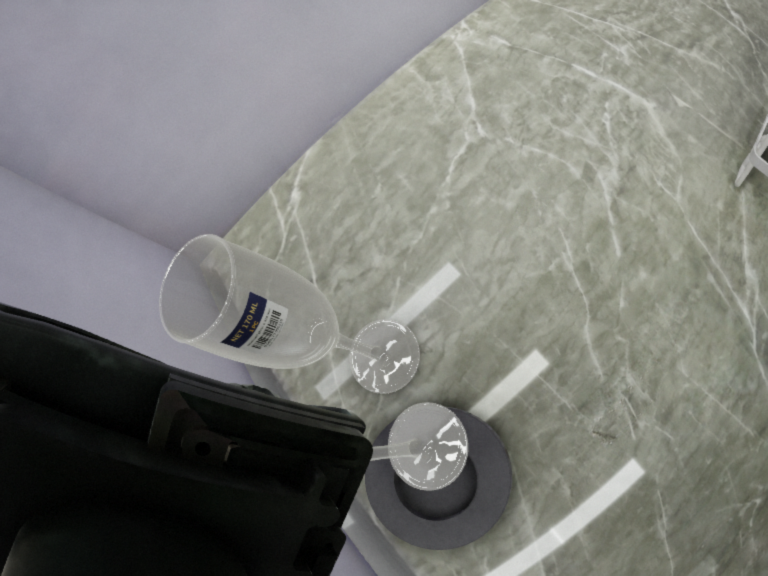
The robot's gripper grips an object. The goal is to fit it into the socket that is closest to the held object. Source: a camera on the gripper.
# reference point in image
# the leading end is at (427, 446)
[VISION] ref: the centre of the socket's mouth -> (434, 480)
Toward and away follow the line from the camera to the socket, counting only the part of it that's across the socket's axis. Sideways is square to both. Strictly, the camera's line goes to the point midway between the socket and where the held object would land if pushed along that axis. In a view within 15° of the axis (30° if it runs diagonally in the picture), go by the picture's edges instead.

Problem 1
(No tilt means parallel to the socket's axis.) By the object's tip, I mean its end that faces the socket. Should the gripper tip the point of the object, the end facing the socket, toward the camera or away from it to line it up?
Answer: Away from it
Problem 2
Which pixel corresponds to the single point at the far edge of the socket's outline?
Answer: (399, 498)
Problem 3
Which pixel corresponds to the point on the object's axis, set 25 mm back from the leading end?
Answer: (409, 448)
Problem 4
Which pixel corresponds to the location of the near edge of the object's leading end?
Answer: (462, 423)
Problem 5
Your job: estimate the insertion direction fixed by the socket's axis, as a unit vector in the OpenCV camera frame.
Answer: [0.36, 0.28, 0.89]
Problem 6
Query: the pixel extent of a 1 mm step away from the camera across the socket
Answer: 1.2
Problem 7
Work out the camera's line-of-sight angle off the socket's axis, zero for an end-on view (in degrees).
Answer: 18°
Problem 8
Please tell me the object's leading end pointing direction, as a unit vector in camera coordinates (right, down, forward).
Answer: [0.56, 0.27, 0.78]
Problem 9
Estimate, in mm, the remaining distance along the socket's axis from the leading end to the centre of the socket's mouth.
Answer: Hard to tell at this size: roughly 4 to 37 mm. A closer look would settle it.
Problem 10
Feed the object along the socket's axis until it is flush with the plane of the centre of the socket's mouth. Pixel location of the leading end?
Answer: (434, 443)
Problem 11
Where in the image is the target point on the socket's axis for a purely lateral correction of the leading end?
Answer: (427, 486)
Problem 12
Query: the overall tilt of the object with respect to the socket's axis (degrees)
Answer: 13°
